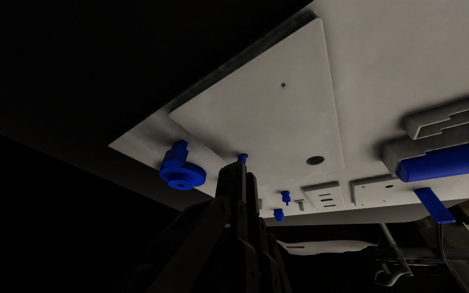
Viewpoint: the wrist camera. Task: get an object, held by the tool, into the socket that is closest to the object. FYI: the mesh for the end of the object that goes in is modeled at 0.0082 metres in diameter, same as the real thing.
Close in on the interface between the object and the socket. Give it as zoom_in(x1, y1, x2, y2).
zoom_in(190, 90, 290, 190)
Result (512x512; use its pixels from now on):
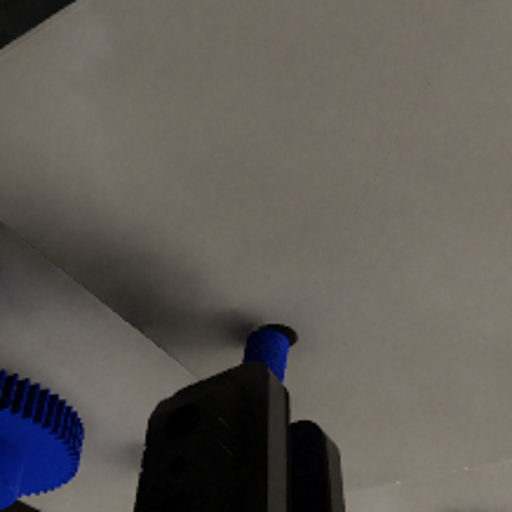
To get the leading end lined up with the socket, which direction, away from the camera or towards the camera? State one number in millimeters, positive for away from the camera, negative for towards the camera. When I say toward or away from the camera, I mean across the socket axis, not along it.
1.2
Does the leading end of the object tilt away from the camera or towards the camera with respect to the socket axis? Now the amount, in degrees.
away, 4.8°
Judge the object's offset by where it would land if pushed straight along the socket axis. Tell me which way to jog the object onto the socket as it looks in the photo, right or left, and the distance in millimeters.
Right, 1.1 millimeters
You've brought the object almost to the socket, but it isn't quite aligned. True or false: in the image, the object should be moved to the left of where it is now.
False
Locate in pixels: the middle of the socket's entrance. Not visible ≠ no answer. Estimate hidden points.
[273, 337]
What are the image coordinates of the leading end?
[267, 342]
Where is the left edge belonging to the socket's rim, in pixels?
[250, 337]
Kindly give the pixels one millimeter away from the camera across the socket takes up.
2.9
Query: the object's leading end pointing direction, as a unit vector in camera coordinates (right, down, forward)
[0.18, -0.73, 0.66]
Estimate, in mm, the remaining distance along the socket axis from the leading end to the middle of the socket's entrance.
1.9 mm
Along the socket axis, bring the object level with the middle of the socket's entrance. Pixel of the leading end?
[268, 334]
